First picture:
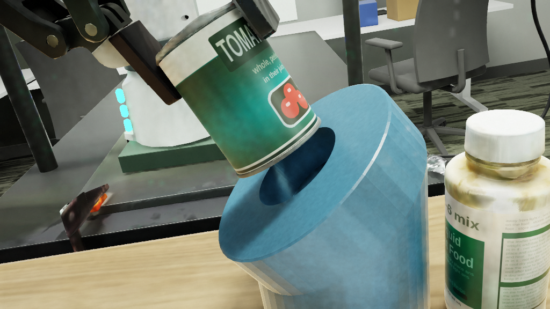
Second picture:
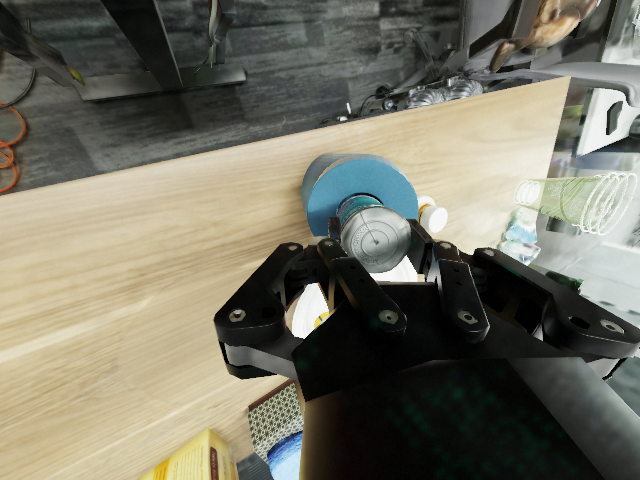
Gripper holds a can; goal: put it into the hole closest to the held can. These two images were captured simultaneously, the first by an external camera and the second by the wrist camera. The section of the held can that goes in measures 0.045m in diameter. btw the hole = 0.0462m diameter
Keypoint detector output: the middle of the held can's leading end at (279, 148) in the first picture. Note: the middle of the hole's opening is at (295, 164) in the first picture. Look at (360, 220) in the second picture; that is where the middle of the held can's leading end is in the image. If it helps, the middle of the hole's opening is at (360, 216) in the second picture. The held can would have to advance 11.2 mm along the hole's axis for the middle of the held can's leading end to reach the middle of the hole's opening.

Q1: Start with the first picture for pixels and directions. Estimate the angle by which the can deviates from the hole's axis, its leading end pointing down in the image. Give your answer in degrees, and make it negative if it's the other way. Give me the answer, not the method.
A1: 12
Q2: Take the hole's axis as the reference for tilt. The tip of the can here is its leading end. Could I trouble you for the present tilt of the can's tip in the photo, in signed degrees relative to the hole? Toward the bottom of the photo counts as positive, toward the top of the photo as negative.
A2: +12°
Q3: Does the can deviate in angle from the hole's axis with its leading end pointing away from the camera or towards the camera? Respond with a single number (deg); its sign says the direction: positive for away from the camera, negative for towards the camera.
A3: -9
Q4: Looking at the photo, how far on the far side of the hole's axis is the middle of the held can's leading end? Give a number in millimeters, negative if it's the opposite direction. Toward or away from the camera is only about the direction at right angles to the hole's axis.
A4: 0.8
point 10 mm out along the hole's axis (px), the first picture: (280, 150)
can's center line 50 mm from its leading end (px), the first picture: (214, 53)
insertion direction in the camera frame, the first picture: [0.68, 0.64, 0.36]
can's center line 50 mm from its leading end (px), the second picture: (371, 236)
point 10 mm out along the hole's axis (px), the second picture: (360, 220)
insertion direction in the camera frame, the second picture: [0.14, -0.50, 0.86]
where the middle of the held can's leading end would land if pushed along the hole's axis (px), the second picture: (360, 215)
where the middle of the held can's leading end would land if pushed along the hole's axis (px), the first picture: (295, 163)
